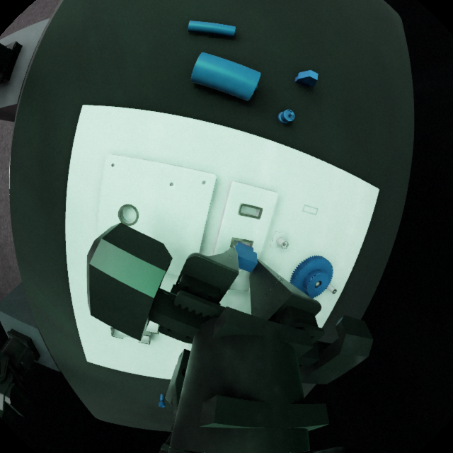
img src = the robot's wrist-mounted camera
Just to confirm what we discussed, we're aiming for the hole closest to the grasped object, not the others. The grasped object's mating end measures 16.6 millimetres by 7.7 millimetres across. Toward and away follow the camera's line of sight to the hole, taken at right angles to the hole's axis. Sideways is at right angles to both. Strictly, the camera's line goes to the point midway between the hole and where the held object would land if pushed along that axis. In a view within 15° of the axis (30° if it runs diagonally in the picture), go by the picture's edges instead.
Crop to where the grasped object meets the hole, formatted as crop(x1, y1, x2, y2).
crop(190, 200, 290, 300)
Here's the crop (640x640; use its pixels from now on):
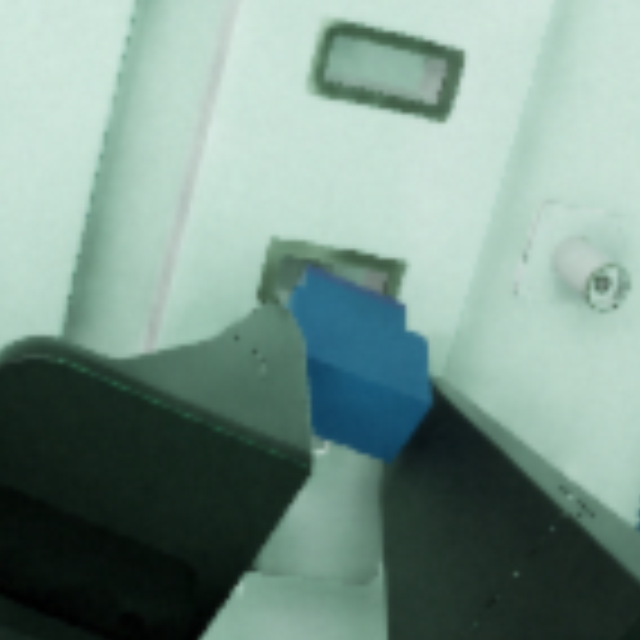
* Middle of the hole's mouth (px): (327, 292)
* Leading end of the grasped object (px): (346, 303)
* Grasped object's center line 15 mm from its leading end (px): (345, 359)
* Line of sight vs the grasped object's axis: 32°
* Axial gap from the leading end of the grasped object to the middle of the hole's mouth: 12.1 mm
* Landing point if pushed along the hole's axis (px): (328, 275)
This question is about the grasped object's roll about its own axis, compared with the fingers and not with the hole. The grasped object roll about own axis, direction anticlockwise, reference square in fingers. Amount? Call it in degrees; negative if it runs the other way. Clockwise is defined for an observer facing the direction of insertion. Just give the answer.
3
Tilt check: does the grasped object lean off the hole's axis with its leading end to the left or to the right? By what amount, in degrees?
17° right
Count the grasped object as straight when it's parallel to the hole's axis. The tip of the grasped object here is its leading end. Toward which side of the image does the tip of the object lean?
Right
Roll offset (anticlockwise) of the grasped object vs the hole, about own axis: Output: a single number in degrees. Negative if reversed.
-6
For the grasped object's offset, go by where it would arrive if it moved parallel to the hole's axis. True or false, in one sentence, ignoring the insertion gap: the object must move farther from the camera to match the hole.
True, it must move farther from the camera.
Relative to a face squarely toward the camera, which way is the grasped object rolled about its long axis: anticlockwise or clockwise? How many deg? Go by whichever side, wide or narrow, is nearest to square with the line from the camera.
24° clockwise
